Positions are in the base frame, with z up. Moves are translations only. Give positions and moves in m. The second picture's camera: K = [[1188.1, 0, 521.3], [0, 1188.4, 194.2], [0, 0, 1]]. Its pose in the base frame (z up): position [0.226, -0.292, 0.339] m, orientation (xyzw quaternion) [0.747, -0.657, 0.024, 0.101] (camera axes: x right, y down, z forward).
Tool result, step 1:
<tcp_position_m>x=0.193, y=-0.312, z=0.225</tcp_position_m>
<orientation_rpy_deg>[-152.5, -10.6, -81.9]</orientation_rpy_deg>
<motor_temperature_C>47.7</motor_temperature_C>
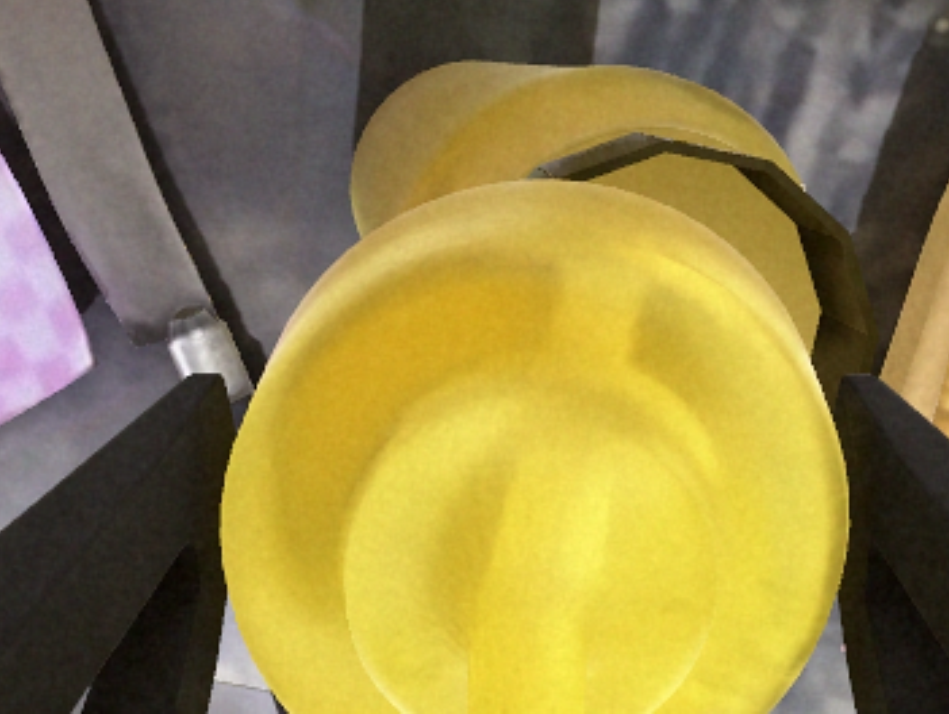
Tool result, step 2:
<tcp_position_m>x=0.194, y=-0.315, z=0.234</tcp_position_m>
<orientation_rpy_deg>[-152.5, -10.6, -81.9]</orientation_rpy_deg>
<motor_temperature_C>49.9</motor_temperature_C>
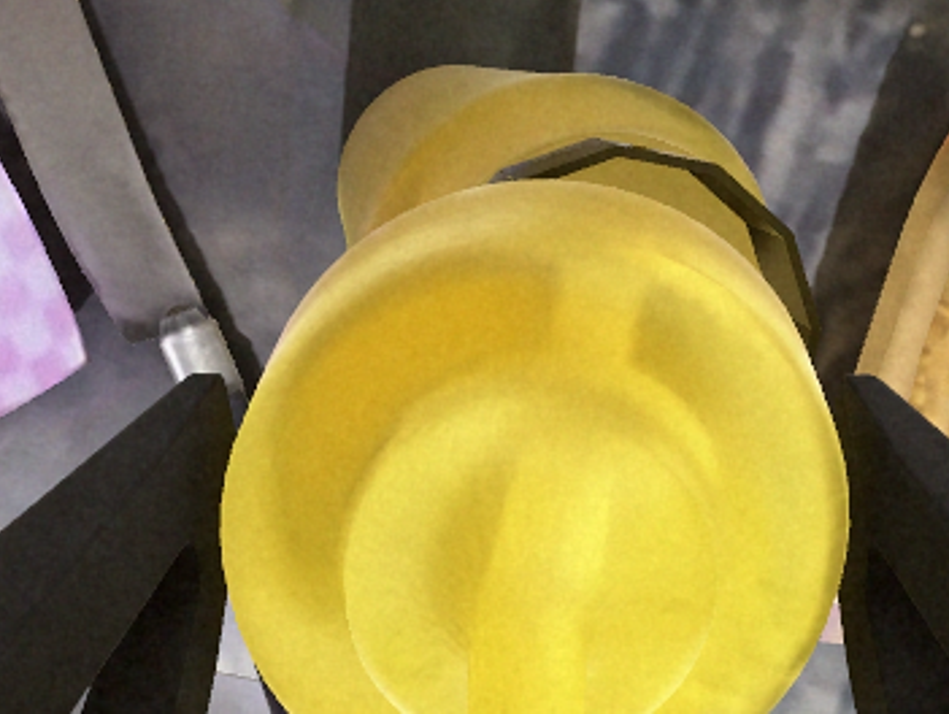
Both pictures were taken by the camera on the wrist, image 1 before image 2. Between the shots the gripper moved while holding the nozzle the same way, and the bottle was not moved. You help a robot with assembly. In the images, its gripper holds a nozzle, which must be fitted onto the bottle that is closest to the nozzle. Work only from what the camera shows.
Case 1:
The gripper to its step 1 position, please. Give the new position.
x=0.193, y=-0.312, z=0.225
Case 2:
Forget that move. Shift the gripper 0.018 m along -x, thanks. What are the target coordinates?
x=0.176, y=-0.315, z=0.234
